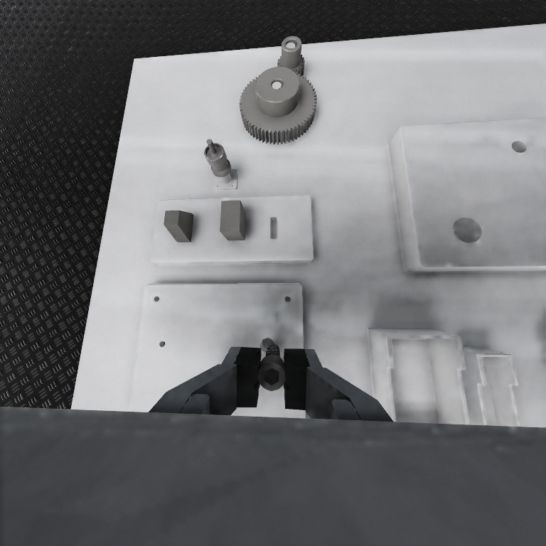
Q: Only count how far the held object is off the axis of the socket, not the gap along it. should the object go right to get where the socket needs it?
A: no
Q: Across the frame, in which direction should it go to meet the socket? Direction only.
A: left
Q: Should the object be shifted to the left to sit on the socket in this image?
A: Yes
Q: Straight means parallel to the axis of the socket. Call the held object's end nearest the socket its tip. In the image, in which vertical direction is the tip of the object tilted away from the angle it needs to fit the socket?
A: Up
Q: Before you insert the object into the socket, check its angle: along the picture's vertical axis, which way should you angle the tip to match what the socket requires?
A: Down
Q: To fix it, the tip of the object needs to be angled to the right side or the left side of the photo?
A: It needs to be angled to the right side.
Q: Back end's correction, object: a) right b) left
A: b
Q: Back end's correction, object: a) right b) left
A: b
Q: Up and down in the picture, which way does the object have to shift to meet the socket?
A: Up
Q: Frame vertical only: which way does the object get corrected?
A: Toward the top
